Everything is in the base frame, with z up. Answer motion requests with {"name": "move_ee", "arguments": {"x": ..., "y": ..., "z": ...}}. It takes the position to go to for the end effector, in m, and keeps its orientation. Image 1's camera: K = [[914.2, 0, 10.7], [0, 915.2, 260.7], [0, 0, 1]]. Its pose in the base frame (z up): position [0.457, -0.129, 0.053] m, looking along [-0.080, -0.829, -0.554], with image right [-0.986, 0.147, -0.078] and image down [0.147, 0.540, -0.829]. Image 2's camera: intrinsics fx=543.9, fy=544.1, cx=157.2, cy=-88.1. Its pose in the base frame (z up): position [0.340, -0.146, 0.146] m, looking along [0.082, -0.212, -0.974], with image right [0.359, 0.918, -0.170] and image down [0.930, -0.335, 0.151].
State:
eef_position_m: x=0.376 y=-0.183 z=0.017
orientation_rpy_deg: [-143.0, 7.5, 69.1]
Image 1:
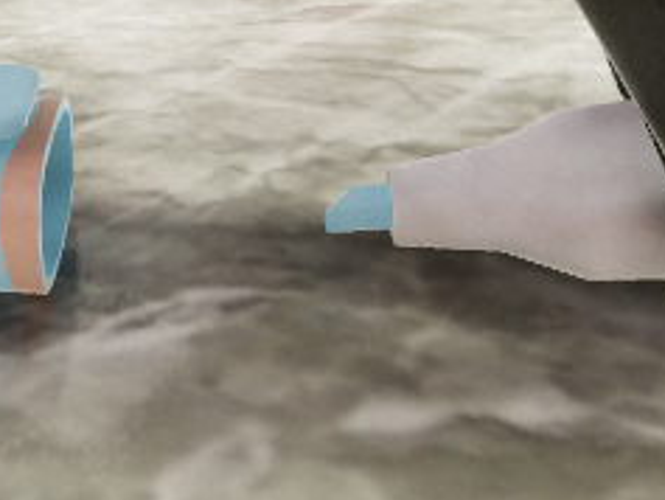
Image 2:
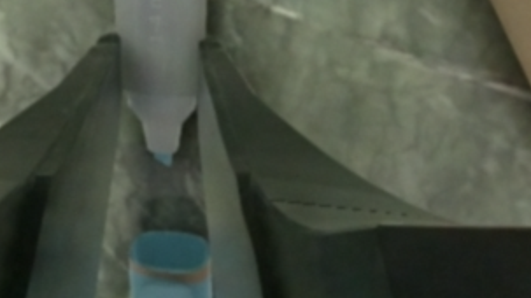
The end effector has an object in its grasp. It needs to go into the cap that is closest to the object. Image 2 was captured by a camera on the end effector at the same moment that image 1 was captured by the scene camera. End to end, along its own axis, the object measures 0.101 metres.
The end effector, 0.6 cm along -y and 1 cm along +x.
{"name": "move_ee", "arguments": {"x": 0.386, "y": -0.189, "z": 0.017}}
